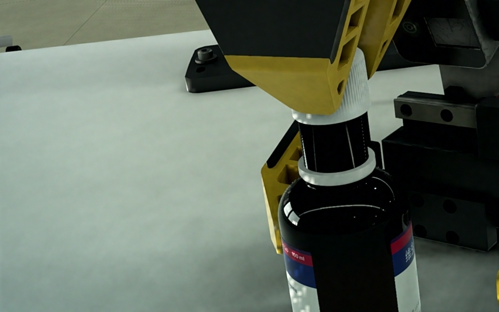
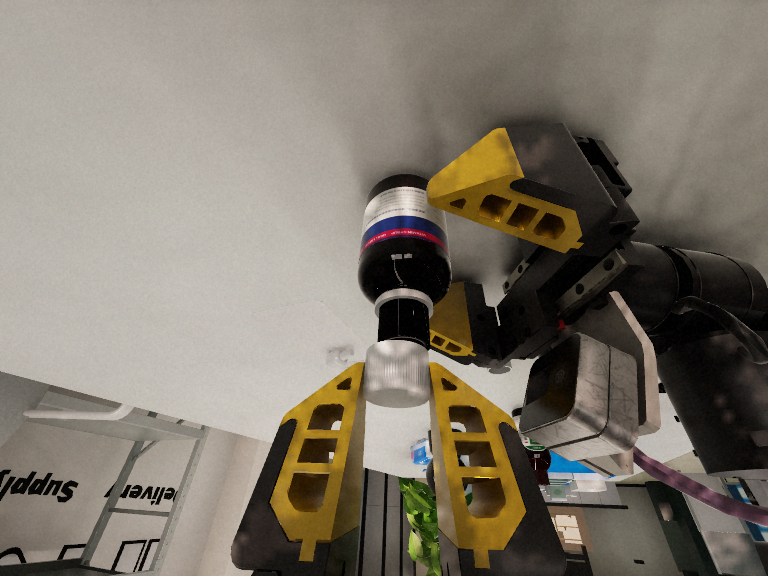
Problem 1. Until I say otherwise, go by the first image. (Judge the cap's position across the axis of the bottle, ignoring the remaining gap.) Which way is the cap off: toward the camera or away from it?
Toward the camera, 3 mm.

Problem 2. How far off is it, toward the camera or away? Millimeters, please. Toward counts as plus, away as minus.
+3 mm

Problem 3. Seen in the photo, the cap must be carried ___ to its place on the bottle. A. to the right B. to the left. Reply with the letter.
B

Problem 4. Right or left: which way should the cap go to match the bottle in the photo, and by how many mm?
Left, 1 mm

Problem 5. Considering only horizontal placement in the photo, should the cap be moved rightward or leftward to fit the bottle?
It should be moved leftward.
